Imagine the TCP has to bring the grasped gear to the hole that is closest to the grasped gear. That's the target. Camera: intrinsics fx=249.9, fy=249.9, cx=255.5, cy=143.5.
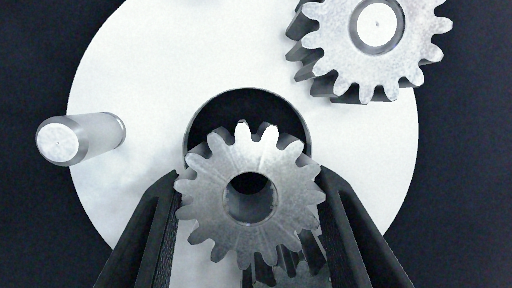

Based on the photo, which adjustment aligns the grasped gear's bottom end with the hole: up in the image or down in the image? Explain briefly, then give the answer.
Leading end at (248, 175), hole at (247, 153)
Gap along the axis ≈ 4.4 mm
Pushed straight in, it lands at (248, 172)
Its miss has a component of 18.5 px down in the image
Scale that way ≈ 2.47 px/mm
Offset = 18.5 / 2.47 = 7.5 mm
Answer: up

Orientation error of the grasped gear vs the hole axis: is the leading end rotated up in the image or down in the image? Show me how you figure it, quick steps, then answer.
Leading end at (248, 175)
20 mm back along its center line: (249, 191)
If it were straight, that would be at (250, 195)
The difference has a component of 4.0 px up in the image
At about 3.16 px/mm, that's 4.0 / 3.16 = 1.3 mm
Its rear end leans asin(1.3 / 20) = 4° that way, so its leading end points down in the image
Answer: down
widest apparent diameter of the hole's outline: 128 px
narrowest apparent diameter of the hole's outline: 124 px
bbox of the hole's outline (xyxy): [183, 87, 311, 212]
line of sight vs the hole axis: 13 degrees
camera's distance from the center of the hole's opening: 9.8 cm
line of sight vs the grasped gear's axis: 14 degrees
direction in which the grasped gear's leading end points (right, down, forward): [-0.04, -0.12, 0.99]
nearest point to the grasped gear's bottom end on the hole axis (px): (248, 156)
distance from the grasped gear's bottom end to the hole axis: 7.5 mm
